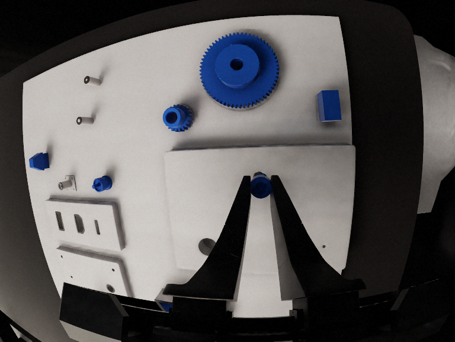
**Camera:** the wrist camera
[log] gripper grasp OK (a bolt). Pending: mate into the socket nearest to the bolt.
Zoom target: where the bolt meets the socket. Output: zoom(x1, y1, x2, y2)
zoom(210, 140, 310, 240)
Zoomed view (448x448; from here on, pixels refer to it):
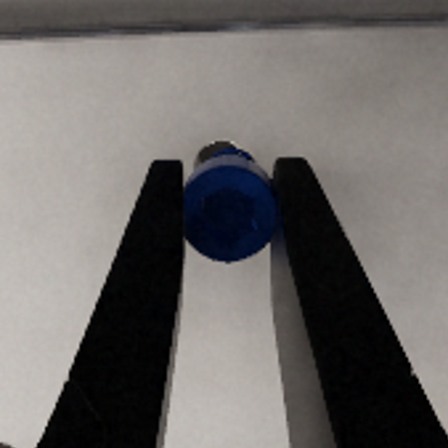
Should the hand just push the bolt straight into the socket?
No. Move the bolt 2.0 mm left and 1.6 mm down in the image. Then push it straight in.
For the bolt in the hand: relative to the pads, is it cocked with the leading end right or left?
right
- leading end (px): (231, 173)
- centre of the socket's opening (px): (221, 168)
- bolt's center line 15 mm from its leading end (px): (230, 193)
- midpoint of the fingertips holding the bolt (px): (217, 177)
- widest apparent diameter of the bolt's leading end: 54 px
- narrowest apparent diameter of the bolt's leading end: 52 px
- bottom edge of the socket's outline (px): (220, 194)
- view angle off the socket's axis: 10°
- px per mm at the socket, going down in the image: 6.0
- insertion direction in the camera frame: [0.16, -0.15, 0.98]
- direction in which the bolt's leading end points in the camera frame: [0.16, -0.16, 0.97]
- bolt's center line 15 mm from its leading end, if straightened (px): (229, 193)
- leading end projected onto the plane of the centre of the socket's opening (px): (233, 158)
